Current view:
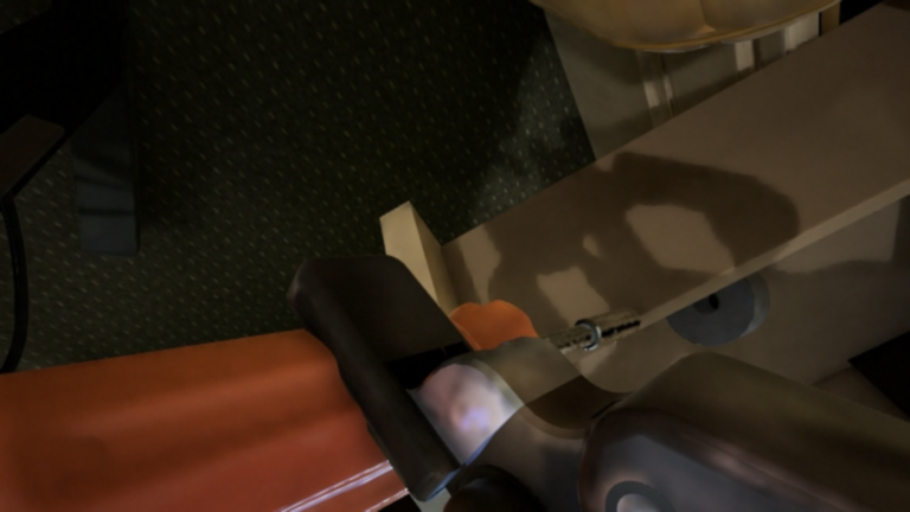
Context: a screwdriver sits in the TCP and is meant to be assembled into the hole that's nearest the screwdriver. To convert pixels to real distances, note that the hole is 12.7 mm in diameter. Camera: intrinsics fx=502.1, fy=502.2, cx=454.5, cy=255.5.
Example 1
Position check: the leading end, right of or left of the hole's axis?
right
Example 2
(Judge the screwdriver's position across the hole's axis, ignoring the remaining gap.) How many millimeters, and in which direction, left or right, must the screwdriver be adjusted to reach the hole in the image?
1 mm, left
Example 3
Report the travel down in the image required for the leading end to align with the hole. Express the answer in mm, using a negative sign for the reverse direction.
0
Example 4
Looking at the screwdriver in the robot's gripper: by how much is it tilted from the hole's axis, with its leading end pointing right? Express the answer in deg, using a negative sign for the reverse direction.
-1
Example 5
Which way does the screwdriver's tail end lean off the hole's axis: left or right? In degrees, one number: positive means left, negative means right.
-1
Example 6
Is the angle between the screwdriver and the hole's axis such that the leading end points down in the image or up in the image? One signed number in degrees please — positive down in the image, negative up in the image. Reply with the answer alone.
-2
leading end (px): [638, 316]
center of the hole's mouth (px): [705, 302]
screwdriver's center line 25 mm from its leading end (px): [612, 325]
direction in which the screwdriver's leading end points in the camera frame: [0.63, -0.02, 0.77]
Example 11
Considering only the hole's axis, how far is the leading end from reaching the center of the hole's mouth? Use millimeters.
Can't tell exactly when looking along the axis: about 83 to 113 mm. A look from the side would settle it.
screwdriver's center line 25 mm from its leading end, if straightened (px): [610, 322]
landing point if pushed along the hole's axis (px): [708, 301]
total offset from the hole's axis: 2 mm
